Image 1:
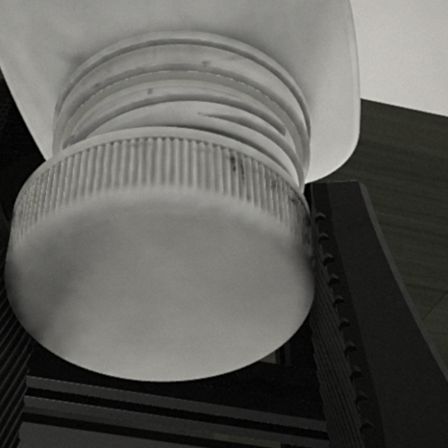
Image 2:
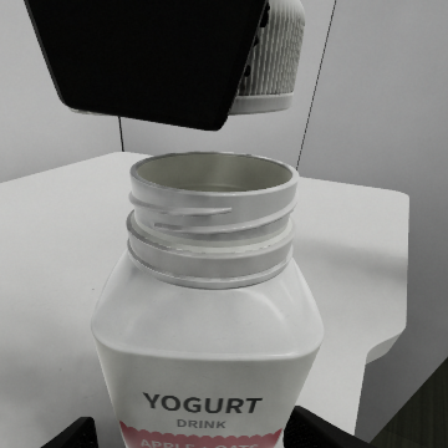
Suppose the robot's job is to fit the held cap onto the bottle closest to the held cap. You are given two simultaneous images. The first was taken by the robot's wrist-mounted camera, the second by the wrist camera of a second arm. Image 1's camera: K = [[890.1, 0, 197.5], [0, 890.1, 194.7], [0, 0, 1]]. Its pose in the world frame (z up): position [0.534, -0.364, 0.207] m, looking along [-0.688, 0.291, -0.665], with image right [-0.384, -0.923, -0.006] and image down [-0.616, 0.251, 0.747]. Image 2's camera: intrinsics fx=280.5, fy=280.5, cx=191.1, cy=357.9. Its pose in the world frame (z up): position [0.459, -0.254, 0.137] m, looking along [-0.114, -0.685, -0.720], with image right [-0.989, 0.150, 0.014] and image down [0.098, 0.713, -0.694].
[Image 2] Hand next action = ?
Shift the held cap 7 mm right. Then push it straight on.
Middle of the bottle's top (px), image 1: [180, 212]
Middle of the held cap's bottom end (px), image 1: [162, 234]
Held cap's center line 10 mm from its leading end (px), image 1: [161, 294]
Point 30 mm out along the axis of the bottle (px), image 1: [175, 395]
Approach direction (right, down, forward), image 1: [0.01, -0.75, 0.66]
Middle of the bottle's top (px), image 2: [213, 168]
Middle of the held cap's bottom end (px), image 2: [180, 107]
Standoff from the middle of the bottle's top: 10 mm
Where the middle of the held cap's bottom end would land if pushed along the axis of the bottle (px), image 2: [181, 168]
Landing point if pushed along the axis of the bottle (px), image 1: [164, 182]
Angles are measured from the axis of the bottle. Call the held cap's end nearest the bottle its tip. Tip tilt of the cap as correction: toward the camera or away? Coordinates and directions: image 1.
As correction, the tip should be tilted 2° toward the camera.
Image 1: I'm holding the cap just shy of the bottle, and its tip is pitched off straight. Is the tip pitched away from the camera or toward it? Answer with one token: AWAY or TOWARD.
AWAY
